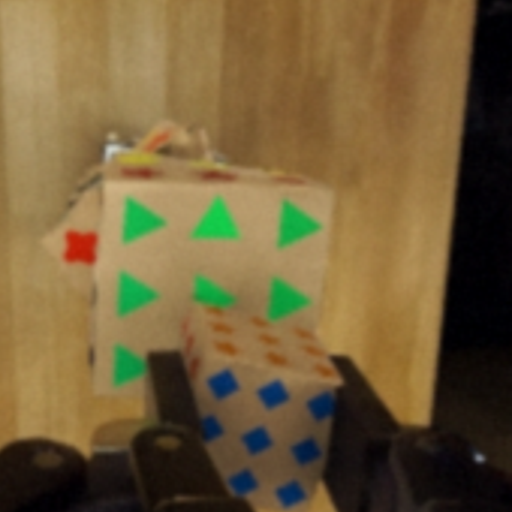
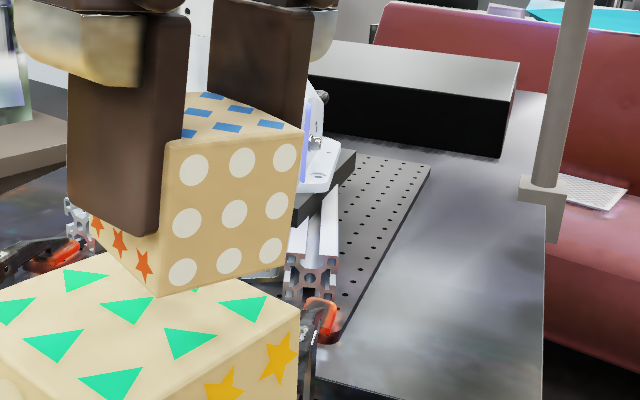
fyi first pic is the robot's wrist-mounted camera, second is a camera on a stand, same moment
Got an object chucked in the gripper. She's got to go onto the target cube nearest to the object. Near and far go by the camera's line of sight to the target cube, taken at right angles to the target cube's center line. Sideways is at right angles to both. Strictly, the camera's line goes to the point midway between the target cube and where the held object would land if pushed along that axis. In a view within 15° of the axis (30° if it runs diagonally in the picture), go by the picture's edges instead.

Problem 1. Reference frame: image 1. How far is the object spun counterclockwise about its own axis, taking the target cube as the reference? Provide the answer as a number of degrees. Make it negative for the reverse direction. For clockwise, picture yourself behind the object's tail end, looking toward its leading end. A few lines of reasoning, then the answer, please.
Across its leading end, its midline runs from (170,358) to (295,389)
Matched to the target cube, that would run from (168,371) to (299,377)
So it's rolled about 12° clockwise
Answer: -12
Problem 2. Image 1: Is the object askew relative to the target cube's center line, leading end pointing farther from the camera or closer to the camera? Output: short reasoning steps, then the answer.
If it were straight, the object would be seen about 22° from end-on
It's seen about 26° from end-on
Its tail end leans 26 - 22 = 4° farther from the camera, so its leading end points closer to the camera
Answer: Closer
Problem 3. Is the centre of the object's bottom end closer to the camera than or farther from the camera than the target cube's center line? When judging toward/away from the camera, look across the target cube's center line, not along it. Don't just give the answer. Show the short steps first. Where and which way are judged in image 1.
Image 1: leading end at (233,374), target cube at (209,297)
Image 2: leading end at (186,250), target cube at (128,306)
Let g be the gap along the axis, d the offset away from image 1's camera, and s the offset to the right in image 1
s ≈ -0.8 mm
In image 1 it looks 18.3 mm out along the axis: 0.28 g + 0.96 d + 0.01 s = 18.3
In image 2 it looks 10.5 mm out along the axis: 0.86 g - 0.25 d + 0.44 s = 10.5
Solving: g = 16.7 mm, d = 14.2 mm
Answer: Farther
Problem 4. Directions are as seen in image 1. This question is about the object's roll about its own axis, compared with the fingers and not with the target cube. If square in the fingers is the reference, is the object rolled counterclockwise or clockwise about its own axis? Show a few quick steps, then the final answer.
Across its leading end, its midline runs from (170,358) to (295,389)
Square in the fingers, that would run from (168,372) to (299,375)
So it's rolled about 13° clockwise
Answer: Clockwise
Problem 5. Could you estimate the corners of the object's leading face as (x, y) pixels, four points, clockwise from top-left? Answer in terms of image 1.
(190,298), (318,330), (274,445), (152,415)
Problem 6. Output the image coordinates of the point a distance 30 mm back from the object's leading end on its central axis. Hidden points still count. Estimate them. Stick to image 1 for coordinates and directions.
(257,439)
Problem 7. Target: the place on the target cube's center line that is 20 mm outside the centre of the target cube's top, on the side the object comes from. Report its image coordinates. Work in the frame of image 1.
(218,321)
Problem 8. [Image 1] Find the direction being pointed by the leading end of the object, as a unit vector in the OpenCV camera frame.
[-0.01, -0.33, 0.94]
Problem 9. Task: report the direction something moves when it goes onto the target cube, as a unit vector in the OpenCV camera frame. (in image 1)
[0.02, -0.26, 0.96]
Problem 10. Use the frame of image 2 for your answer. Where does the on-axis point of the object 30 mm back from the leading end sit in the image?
(197,112)
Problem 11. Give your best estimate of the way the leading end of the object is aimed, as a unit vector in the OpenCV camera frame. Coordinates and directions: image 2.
[-0.15, 0.92, 0.37]
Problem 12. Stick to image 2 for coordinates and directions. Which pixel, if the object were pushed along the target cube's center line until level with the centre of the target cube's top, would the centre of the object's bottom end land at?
(186,319)
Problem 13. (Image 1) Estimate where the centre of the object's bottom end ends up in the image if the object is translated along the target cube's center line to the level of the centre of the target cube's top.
(225,350)
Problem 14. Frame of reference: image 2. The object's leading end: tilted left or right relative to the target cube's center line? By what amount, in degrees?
Left, 4°
